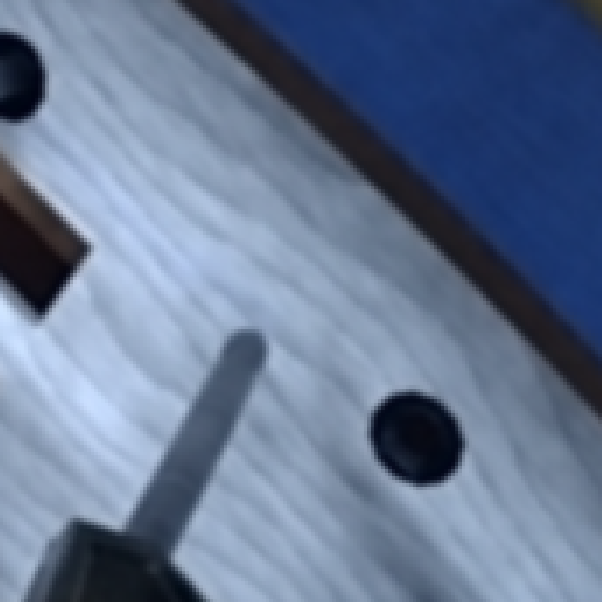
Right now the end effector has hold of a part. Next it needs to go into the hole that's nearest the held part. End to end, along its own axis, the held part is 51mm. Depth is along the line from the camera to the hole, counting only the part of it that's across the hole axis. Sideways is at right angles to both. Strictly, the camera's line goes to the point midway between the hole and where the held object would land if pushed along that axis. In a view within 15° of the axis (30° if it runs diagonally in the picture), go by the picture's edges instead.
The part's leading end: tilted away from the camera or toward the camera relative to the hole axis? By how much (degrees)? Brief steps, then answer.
If it were straight, the part would be seen about 34° from end-on
It's seen about 30° from end-on
Its back end leans 34 - 30 = 4° toward the camera, so its leading end points away from the camera
Answer: 4 degrees away
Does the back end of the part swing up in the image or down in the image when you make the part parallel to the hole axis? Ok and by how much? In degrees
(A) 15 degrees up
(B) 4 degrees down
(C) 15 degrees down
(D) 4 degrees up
A
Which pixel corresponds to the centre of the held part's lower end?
[254, 334]
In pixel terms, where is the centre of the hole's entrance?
[416, 439]
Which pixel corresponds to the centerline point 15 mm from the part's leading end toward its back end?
[210, 421]
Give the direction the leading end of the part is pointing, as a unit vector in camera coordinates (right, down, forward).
[0.37, -0.49, 0.79]
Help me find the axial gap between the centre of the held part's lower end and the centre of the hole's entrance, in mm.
14.4
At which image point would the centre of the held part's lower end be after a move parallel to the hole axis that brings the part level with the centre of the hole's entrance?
[322, 287]
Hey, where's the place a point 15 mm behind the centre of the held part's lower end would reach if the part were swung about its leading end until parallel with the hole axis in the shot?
[166, 396]
